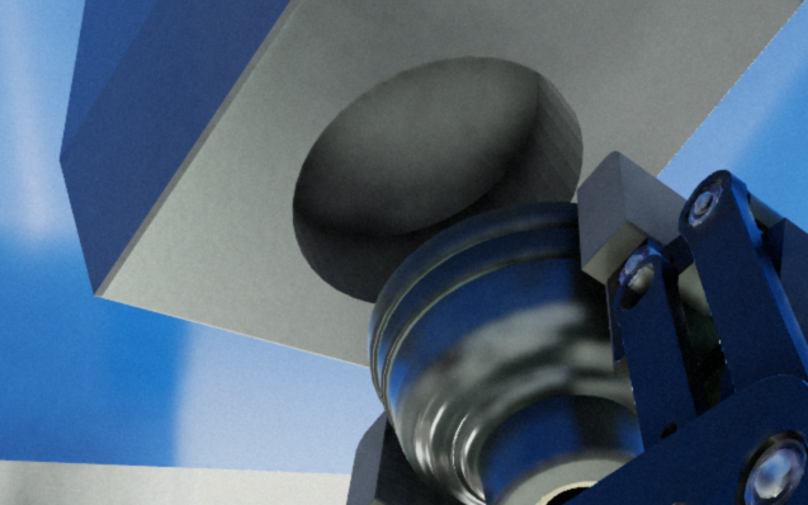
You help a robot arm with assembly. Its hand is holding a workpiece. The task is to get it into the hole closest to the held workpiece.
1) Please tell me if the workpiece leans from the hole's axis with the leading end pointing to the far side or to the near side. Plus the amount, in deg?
8° to the far side

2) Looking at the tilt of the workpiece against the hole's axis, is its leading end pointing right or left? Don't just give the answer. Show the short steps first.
Leading end at (529, 328)
20 mm back along its center line: (559, 441)
If it were straight, that would be at (595, 440)
The difference has a component of 31.7 px left
At about 8.51 px/mm, that's 31.7 / 8.51 = 3.7 mm
Its tail end leans asin(3.7 / 20) = 11° that way, so its leading end points right
Final answer: Right

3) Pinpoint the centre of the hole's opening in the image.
(444, 190)

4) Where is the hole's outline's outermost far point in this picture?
(496, 279)

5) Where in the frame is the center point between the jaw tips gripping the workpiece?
(533, 358)

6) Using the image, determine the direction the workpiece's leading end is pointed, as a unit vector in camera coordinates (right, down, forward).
[-0.22, -0.65, 0.73]

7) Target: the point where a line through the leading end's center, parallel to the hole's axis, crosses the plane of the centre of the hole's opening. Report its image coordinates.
(445, 186)

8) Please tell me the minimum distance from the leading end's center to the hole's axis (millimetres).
0.8

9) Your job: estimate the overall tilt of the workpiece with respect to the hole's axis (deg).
14
